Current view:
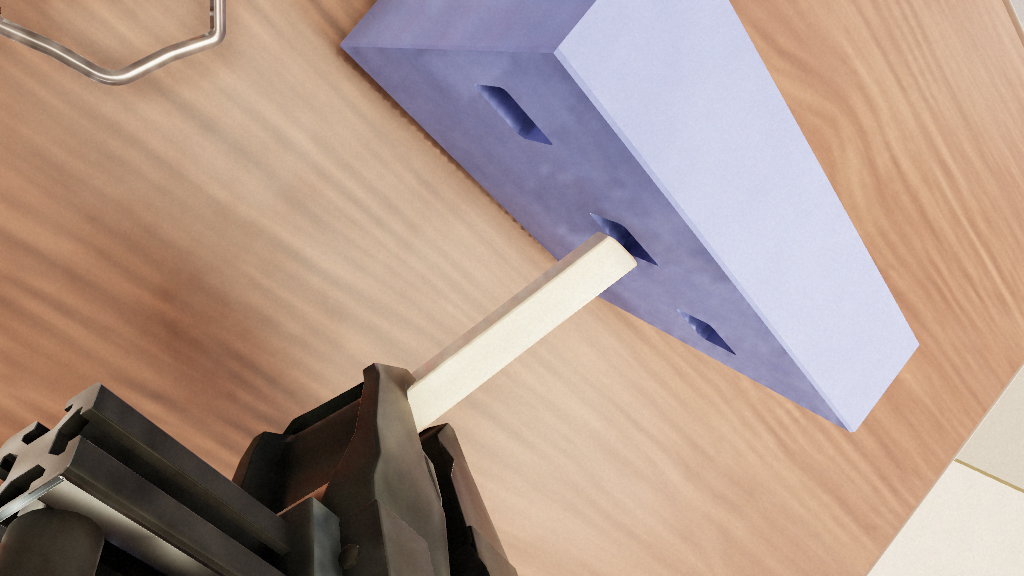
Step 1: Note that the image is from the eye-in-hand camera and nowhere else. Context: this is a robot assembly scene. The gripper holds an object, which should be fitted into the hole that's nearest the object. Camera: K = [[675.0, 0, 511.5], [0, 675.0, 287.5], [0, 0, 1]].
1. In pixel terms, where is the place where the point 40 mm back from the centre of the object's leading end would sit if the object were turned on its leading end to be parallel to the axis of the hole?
[477, 427]
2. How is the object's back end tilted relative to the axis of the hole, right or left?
Left
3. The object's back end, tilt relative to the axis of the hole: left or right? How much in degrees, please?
Left, 13°
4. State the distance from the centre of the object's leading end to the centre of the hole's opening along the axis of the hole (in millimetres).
2.1 mm
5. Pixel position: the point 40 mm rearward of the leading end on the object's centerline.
[440, 388]
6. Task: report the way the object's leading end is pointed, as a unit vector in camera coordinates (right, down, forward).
[0.79, -0.62, 0.06]
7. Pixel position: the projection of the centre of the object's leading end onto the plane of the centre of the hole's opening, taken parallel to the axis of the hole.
[629, 235]
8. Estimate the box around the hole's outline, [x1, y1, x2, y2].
[587, 211, 659, 266]
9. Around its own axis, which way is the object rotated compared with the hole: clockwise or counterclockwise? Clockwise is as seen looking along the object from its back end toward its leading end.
Counterclockwise
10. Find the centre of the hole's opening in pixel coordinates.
[623, 239]
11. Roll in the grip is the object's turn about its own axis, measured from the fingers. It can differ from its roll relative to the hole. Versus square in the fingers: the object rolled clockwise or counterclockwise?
Counterclockwise
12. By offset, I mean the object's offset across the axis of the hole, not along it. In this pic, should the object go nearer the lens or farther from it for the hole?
Farther
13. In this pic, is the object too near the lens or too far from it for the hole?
Too near
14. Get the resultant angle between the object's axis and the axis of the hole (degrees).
13°
